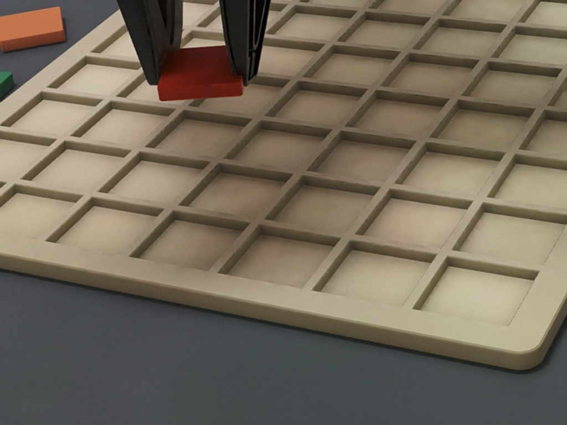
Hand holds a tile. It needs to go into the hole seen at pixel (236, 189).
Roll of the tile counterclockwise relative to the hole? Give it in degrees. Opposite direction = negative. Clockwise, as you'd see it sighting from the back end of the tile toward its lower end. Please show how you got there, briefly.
Across its lower end, its midline runs from (164, 82) to (246, 76)
Matched to the hole, that would run from (169, 74) to (242, 84)
So it's rolled about 22° counterclockwise
Answer: 22

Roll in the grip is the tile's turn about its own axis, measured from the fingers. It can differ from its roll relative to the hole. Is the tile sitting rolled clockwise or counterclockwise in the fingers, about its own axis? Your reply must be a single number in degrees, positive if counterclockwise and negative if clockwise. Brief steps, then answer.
Across its lower end, its midline runs from (164, 82) to (246, 76)
Square in the fingers, that would run from (165, 79) to (245, 79)
So it's rolled about 7° counterclockwise
Answer: 7

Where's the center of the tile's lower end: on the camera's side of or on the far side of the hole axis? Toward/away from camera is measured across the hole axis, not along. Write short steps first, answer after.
Lower end at (205, 79), hole at (236, 189)
Gap along the axis ≈ 33.7 mm
Pushed straight in, it lands at (220, 174)
Its miss has a component of 16.9 px away from the camera
Scale that way ≈ 1.59 px/mm
Offset = 16.9 / 1.59 = 10.6 mm
Answer: Far side

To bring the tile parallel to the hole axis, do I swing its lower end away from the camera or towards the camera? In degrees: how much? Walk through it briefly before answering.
If it were straight, the tile would be seen about 64° from end-on
It's seen about 63° from end-on
Its back end leans 64 - 63 = 1° towards the camera, so its lower end points away from the camera
Answer: Towards, 1°

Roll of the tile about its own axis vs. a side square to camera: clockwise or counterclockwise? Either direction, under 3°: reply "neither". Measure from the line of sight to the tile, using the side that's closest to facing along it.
Clockwise

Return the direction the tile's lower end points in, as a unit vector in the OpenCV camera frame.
[0.11, 0.83, 0.54]

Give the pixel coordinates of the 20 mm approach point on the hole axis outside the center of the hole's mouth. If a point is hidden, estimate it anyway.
(227, 132)
